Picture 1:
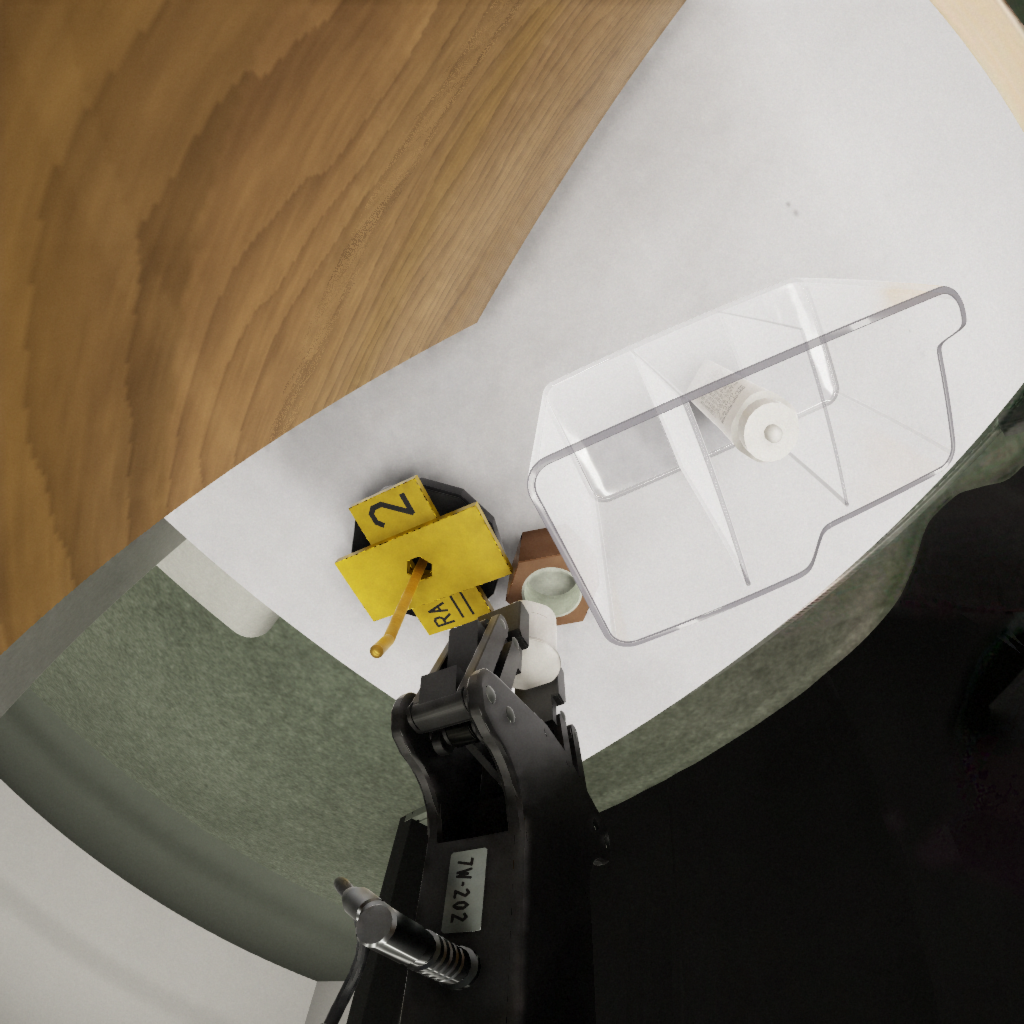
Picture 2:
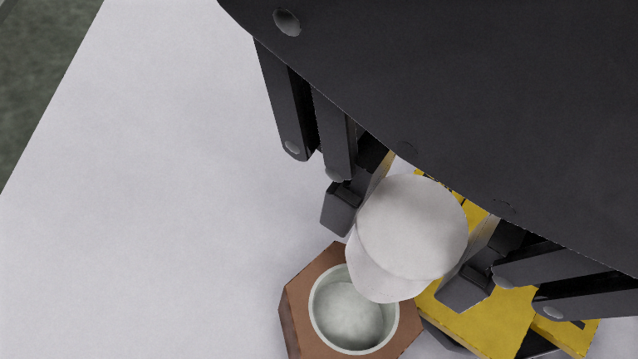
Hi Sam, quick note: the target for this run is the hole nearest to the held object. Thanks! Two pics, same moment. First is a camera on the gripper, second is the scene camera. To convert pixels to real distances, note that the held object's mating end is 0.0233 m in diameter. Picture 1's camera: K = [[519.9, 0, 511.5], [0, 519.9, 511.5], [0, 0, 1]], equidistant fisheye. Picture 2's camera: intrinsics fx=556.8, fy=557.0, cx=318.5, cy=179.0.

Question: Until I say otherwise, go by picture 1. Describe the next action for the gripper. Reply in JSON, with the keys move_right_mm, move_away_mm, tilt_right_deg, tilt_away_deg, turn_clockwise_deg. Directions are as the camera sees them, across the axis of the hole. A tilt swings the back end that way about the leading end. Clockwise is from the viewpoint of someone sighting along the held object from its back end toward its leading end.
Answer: {"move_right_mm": 9.3, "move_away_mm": -4.3, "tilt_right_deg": -1, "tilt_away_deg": 0, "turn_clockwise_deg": 0}
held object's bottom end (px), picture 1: [527, 623]
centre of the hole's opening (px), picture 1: [551, 593]
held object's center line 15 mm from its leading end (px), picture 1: [526, 646]
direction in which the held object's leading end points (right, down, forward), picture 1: [0.06, -0.43, 0.90]
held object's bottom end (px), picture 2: [387, 261]
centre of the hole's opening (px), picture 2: [354, 307]
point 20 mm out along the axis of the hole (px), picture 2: [369, 287]
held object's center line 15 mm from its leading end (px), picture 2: [401, 241]
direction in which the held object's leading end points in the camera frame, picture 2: [-0.11, 0.45, 0.89]
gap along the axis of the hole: 16.4 mm
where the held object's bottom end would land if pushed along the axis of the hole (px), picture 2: [374, 279]
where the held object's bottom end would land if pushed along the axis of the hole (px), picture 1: [529, 600]
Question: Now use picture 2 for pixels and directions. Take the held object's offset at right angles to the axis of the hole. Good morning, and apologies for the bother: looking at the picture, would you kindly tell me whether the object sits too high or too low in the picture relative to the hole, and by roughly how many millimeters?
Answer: Too high, by 8.3 mm
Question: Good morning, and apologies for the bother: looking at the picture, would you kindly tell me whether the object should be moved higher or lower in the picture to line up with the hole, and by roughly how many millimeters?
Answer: Lower, by 8.3 mm
